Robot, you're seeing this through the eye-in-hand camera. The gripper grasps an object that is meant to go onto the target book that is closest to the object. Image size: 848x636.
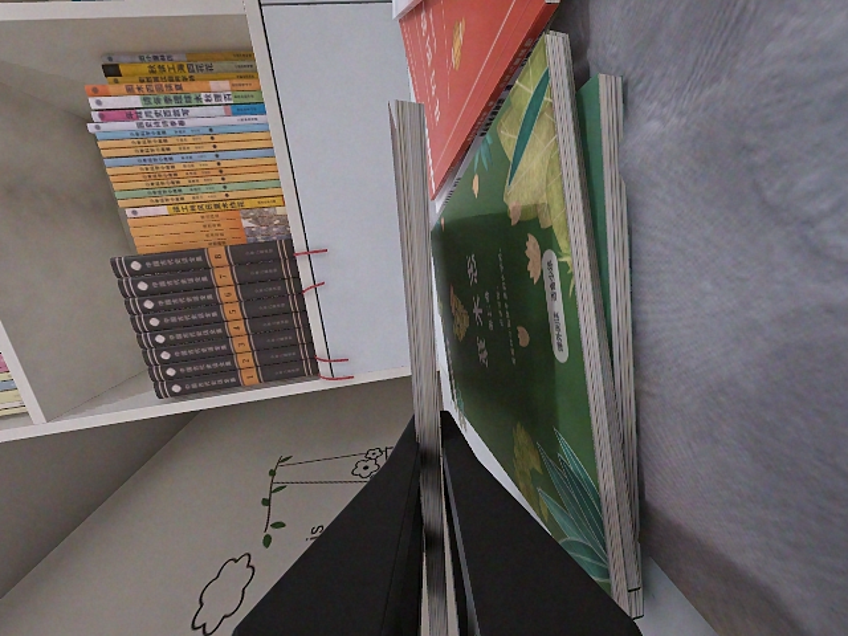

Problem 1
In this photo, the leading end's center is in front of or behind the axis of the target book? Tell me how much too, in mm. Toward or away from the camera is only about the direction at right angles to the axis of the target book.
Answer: Can't tell exactly from this view: somewhere between 12.0 mm in front and 2.0 mm behind. A closer look or another angle would help.
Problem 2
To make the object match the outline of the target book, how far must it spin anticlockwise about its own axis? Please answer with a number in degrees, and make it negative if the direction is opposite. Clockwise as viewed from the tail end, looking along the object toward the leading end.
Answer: 8
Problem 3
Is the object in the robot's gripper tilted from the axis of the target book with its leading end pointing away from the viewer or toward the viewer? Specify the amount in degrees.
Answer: 8 degrees toward
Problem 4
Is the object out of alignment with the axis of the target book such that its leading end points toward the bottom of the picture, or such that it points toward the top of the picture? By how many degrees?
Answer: 6 degrees down
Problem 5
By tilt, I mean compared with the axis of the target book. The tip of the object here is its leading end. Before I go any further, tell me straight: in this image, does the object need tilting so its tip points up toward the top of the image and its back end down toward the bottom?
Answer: Yes
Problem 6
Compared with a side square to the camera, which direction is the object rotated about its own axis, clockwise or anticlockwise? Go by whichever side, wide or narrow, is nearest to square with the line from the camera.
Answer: Clockwise
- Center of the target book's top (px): [471, 322]
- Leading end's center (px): [434, 338]
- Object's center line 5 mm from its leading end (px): [426, 338]
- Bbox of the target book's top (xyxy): [429, 28, 614, 625]
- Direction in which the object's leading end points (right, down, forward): [1.00, -0.05, -0.03]
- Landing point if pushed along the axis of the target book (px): [472, 332]
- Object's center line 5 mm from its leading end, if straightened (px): [427, 339]
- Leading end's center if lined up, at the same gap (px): [433, 328]
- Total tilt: 10 degrees
